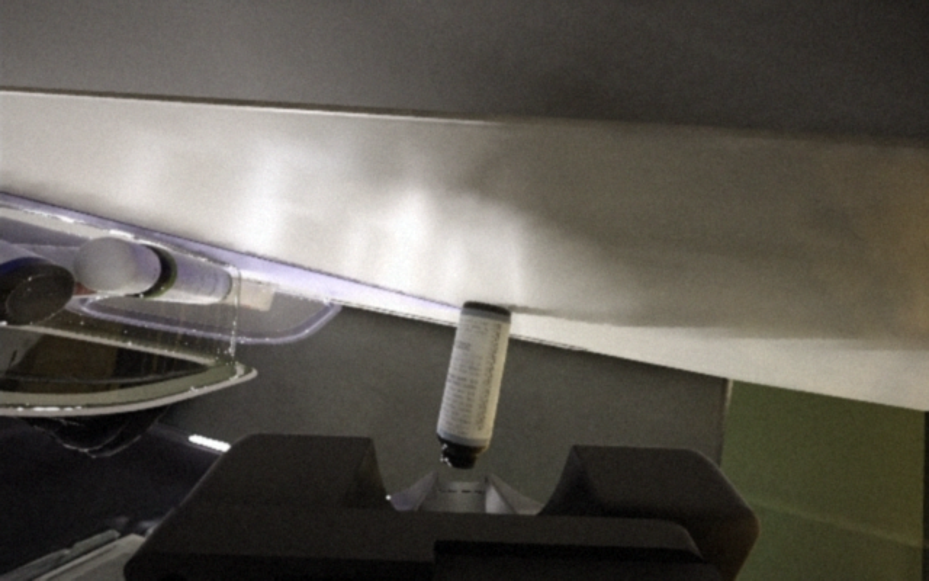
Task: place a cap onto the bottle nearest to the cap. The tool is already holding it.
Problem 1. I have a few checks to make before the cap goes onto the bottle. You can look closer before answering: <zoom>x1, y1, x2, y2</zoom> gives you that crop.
<zoom>380, 410, 530, 560</zoom>
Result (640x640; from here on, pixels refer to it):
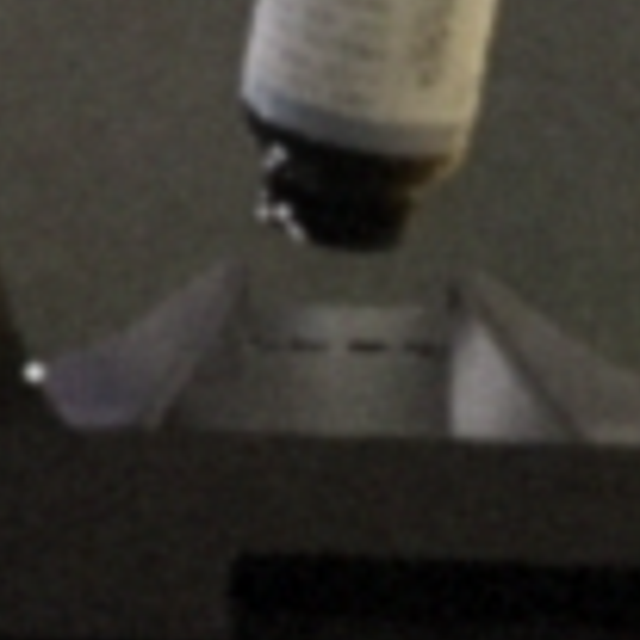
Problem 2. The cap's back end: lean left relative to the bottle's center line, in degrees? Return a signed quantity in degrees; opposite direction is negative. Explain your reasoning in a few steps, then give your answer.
Leading end at (349, 309)
10 mm back along its center line: (345, 426)
If it were straight, that would be at (330, 412)
The difference has a component of 17.1 px right
At about 10.18 px/mm, that's 17.1 / 10.18 = 1.7 mm
Its back end leans asin(1.7 / 10) = 10° that way, so its leading end points left
Answer: -10
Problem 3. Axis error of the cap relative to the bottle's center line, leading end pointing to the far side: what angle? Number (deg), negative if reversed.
23
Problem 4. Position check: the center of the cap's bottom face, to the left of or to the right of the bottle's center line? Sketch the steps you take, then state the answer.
Leading end at (349, 309), bottle at (334, 218)
Gap along the axis ≈ 7.6 mm
Pushed straight on, it lands at (364, 232)
Its miss has a component of 31.6 px right
Scale that way ≈ 9.81 px/mm
Offset = 31.6 / 9.81 = 3.2 mm
Answer: Right
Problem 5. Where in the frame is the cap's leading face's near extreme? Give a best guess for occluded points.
(343, 306)
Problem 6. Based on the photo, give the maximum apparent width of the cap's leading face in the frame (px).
210 px
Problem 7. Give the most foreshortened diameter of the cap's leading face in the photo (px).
5 px
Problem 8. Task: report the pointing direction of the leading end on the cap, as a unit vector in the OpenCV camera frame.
[0.04, -0.86, 0.51]
